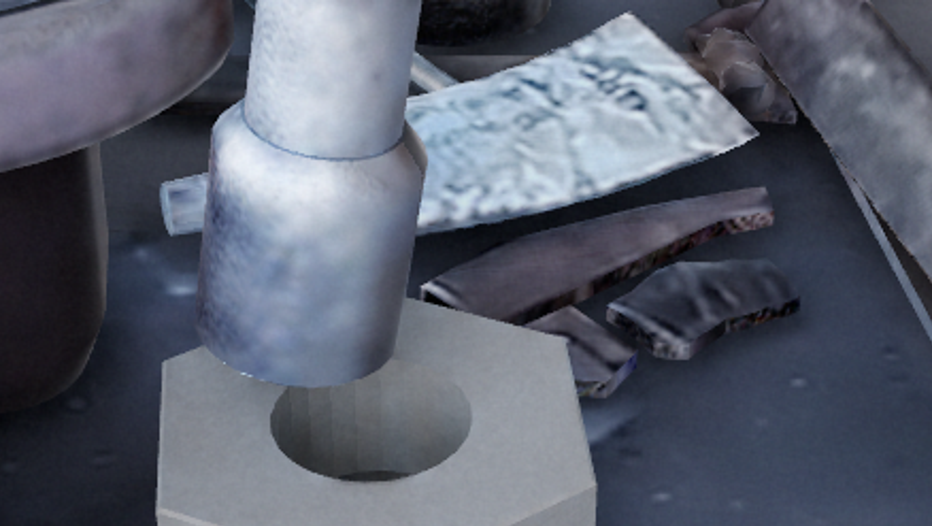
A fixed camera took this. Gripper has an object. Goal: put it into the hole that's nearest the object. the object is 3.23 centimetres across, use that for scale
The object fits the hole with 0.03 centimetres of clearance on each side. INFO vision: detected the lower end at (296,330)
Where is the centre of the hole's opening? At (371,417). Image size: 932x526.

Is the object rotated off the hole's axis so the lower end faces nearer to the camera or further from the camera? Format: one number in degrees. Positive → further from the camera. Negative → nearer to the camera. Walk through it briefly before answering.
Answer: If it were straight, the object would be seen about 55° from end-on
It's seen about 56° from end-on
Its tail end leans 56 - 55 = 1° further from the camera, so its lower end points nearer to the camera
=> -1
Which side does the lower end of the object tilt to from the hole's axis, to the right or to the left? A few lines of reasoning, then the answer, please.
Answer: Lower end at (296,330)
50 mm back along its center line: (332,49)
If it were straight, that would be at (278,50)
The difference has a component of 54.1 px to the right
At about 6.87 px/mm, that's 54.1 / 6.87 = 7.9 mm
Its tail end leans asin(7.9 / 50) = 9° that way, so its lower end points to the left
=> Left
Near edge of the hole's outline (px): (376,482)
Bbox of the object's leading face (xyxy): [194, 274, 397, 391]
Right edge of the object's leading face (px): (397,338)
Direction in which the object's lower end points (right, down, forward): [-0.16, 0.83, 0.54]
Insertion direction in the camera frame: [0.00, 0.82, 0.57]
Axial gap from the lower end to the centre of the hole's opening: 17.8 mm
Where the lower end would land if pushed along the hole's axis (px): (301,419)
